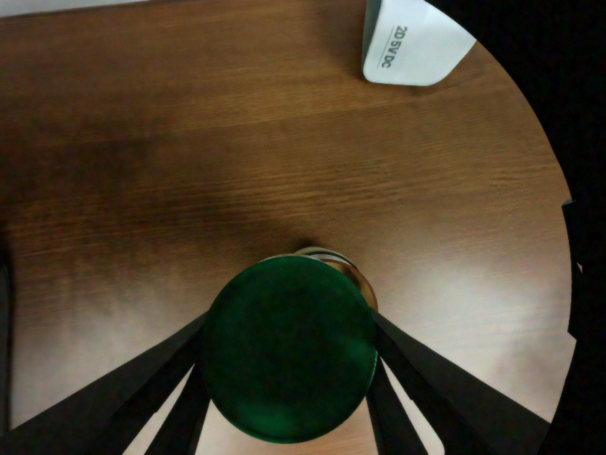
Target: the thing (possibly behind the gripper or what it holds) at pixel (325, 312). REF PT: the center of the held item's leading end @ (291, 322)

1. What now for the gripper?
Move the held item 18.1 mm right and 3.0 mm to the far side. Then slide it straight on.

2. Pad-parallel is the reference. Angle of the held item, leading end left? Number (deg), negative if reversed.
0
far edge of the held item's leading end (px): (301, 394)
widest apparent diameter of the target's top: 111 px
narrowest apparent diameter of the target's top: 106 px
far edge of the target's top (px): (334, 368)
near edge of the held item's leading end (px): (282, 254)
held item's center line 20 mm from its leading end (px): (290, 346)
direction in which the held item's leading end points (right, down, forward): [-0.04, 0.08, 1.00]
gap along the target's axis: 11.1 mm
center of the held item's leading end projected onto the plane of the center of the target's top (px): (292, 312)
